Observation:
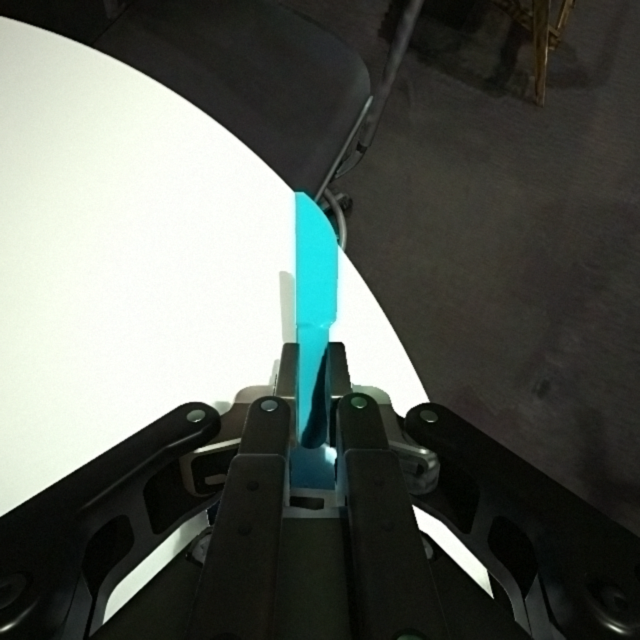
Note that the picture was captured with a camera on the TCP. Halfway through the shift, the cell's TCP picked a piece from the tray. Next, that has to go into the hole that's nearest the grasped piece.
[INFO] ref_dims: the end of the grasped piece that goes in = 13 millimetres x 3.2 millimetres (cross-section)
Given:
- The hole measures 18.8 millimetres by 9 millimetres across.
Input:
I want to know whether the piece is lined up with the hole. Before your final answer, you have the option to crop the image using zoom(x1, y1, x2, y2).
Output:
zoom(180, 320, 390, 530)
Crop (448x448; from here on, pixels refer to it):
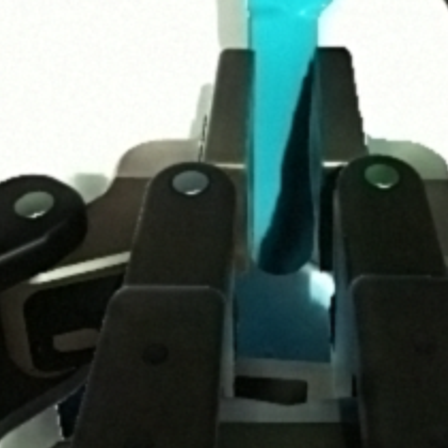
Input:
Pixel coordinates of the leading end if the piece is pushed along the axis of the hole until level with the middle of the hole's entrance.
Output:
(280, 376)
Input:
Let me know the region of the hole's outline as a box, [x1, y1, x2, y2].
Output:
[213, 374, 308, 416]
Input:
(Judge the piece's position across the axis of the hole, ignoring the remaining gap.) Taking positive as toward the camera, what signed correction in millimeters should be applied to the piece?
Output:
+5 mm
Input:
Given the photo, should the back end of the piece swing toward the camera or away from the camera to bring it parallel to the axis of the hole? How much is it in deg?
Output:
4 deg toward
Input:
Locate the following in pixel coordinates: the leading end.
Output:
(281, 271)
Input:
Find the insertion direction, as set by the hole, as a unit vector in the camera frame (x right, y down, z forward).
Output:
[-0.01, 0.95, 0.33]
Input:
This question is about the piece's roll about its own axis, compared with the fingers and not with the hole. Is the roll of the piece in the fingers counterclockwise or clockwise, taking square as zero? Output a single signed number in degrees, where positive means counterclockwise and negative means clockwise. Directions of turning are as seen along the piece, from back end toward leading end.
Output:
6
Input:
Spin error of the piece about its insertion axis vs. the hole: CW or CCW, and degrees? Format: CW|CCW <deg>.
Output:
CCW 11
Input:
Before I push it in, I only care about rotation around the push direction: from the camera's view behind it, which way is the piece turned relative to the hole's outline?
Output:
Counterclockwise
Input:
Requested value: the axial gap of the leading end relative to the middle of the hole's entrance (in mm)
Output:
27
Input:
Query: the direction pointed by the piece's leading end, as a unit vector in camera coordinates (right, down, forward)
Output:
[-0.01, 0.97, 0.26]
